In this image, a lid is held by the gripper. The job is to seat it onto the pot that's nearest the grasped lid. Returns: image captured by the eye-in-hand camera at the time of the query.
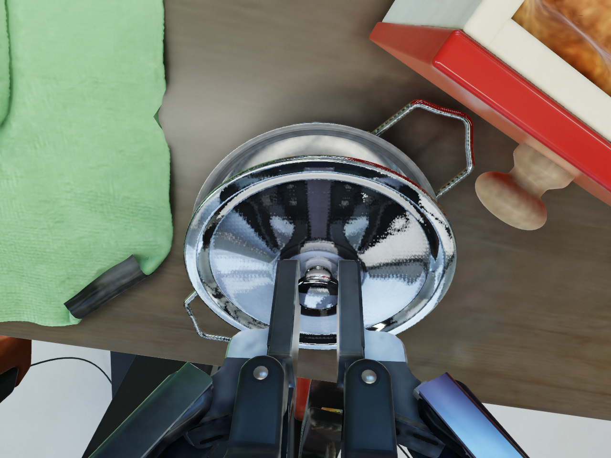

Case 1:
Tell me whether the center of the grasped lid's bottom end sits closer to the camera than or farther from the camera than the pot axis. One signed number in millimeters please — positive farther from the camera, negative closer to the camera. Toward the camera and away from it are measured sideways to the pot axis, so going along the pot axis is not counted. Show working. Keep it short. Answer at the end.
Leading end at [318, 269], pot at [315, 248]
Gap along the axis ≈ 12.0 mm
Pushed straight on, it lands at [318, 252]
Its miss has a component of 3.8 px farther from the camera
Scale that way ≈ 2.17 px/mm
Offset = 3.8 / 2.17 = 1.8 mm
So: 1.8

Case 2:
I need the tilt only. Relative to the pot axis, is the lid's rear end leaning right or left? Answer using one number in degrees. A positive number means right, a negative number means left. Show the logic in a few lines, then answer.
Leading end at [318, 269]
10 mm back along its center line: [318, 290]
If it were straight, that would be at [318, 285]
The difference has a component of 0.8 px left
At about 2.85 px/mm, that's 0.8 / 2.85 = 0.3 mm
Its rear end leans asin(0.3 / 10) = 2° that way, so its leading end points right
So: -2

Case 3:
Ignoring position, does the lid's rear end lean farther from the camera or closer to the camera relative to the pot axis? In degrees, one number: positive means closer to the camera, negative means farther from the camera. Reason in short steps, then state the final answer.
Leading end at [318, 269]
10 mm back along its center line: [318, 290]
If it were straight, that would be at [318, 285]
The difference has a component of 5.2 px farther from the camera
At about 2.34 px/mm, that's 5.2 / 2.34 = 2.2 mm
Its rear end leans asin(2.2 / 10) = 13° that way, so its leading end points closer to the camera
So: -13
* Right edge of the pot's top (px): [442, 246]
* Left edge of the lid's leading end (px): [187, 268]
